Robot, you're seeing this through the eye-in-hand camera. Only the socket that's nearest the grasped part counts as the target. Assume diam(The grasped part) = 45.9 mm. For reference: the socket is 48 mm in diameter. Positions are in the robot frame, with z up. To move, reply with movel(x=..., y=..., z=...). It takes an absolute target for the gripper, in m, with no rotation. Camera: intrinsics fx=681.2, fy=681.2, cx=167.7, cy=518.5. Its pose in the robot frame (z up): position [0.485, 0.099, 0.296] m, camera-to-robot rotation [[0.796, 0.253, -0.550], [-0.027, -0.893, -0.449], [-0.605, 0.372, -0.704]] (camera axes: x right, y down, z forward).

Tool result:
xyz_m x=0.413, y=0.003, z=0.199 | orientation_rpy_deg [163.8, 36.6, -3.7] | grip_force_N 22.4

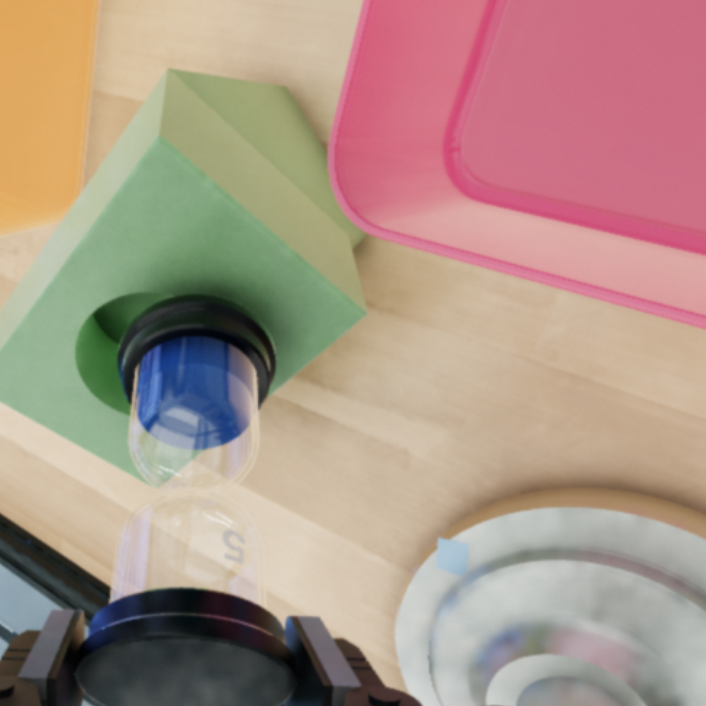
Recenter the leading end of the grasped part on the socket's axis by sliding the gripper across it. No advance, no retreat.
movel(x=0.400, y=-0.003, z=0.205)

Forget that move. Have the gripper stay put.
movel(x=0.413, y=0.003, z=0.199)
